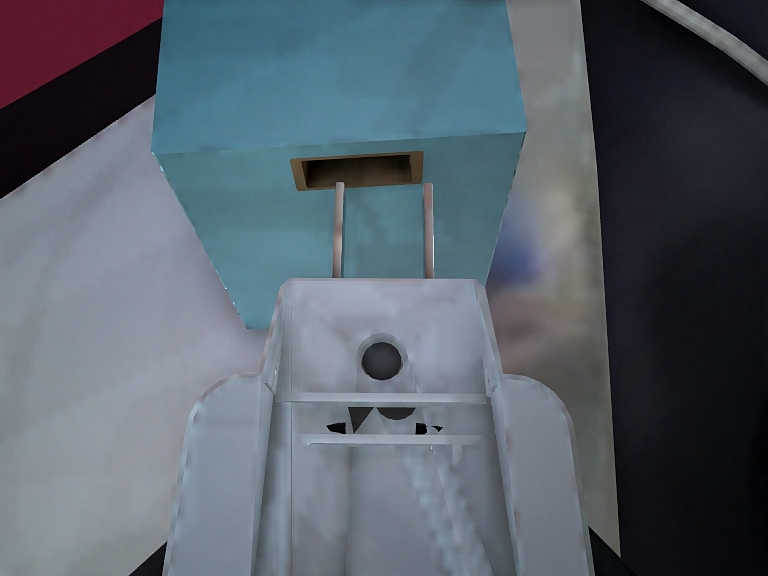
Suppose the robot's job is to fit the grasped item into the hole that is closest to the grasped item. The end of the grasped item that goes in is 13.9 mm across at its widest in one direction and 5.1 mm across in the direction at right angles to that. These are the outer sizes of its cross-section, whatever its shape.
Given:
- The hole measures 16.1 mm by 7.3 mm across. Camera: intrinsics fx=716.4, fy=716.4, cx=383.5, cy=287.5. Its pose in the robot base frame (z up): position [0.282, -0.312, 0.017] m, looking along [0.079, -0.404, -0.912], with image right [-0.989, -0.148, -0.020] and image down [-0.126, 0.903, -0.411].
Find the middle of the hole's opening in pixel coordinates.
(358, 171)
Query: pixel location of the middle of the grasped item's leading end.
(384, 190)
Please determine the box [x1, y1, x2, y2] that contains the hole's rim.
[300, 154, 412, 188]
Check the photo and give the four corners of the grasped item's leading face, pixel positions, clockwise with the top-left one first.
(335, 181), (432, 181), (430, 198), (337, 198)
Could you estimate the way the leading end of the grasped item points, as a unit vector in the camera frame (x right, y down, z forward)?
[0.01, -0.93, 0.36]
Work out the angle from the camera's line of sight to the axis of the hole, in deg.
56
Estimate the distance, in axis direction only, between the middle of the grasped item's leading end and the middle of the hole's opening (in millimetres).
3.7
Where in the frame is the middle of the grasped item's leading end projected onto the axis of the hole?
(359, 192)
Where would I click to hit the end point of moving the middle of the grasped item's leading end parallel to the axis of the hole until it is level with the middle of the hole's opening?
(382, 169)
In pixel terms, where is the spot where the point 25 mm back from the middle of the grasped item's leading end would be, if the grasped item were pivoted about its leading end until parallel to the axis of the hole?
(395, 352)
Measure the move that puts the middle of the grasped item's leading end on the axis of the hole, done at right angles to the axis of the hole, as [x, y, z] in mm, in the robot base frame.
[3.6, 0.7, -0.3]
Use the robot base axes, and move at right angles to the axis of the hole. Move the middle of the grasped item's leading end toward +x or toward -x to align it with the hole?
+x
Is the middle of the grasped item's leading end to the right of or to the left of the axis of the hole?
Right
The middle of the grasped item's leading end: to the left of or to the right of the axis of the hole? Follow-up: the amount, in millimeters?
3.6 mm right
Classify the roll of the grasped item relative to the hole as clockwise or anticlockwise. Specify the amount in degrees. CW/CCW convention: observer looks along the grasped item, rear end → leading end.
1° clockwise
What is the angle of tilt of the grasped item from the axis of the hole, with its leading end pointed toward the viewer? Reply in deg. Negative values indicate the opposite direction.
3
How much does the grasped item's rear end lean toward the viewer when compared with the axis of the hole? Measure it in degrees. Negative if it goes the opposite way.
-3
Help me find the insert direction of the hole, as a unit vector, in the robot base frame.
[0.21, -0.98, 0.00]
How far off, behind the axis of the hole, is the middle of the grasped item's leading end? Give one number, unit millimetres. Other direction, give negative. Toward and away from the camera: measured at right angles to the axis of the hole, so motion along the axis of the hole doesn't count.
-0.3
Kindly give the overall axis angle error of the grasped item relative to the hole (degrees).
5
